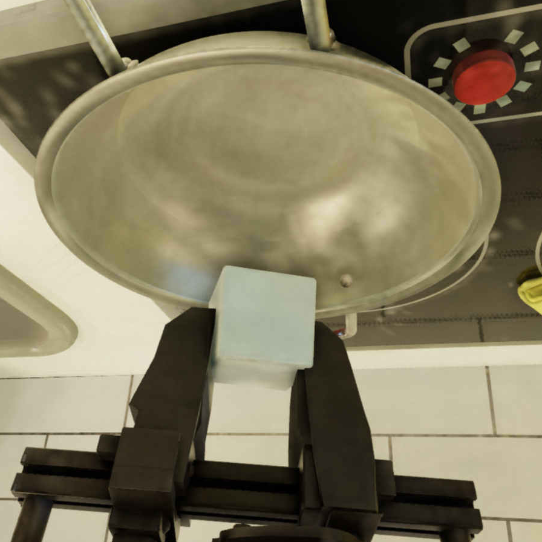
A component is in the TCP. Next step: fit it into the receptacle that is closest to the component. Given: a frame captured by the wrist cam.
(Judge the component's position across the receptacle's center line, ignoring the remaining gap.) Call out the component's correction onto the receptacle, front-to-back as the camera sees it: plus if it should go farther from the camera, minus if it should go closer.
-27.3 mm
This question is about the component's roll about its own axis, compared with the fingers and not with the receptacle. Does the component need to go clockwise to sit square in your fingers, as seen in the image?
No
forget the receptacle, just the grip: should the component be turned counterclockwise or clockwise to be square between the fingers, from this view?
counterclockwise
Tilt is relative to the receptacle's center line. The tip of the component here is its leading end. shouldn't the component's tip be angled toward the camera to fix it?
no
